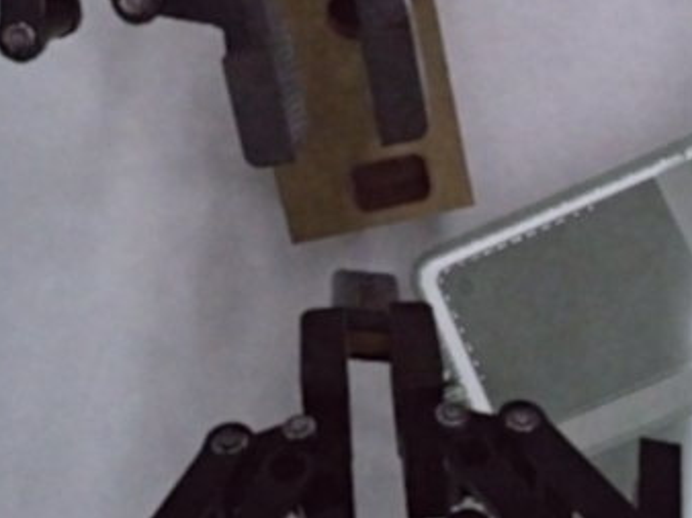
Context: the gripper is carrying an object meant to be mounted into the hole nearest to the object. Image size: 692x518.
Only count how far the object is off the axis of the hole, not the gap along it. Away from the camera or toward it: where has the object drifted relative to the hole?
Away from it

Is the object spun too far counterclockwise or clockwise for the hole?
Clockwise

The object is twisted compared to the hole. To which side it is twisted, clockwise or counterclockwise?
Clockwise

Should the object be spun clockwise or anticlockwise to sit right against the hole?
anticlockwise

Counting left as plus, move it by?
-8.8 mm

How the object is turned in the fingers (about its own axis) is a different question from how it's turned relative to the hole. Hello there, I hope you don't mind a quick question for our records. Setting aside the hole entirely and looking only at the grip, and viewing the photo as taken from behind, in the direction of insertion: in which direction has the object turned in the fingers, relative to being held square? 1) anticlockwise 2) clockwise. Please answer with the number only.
2

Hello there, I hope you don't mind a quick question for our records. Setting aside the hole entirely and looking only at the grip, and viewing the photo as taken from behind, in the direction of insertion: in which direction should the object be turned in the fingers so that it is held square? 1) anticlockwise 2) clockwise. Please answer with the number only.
1
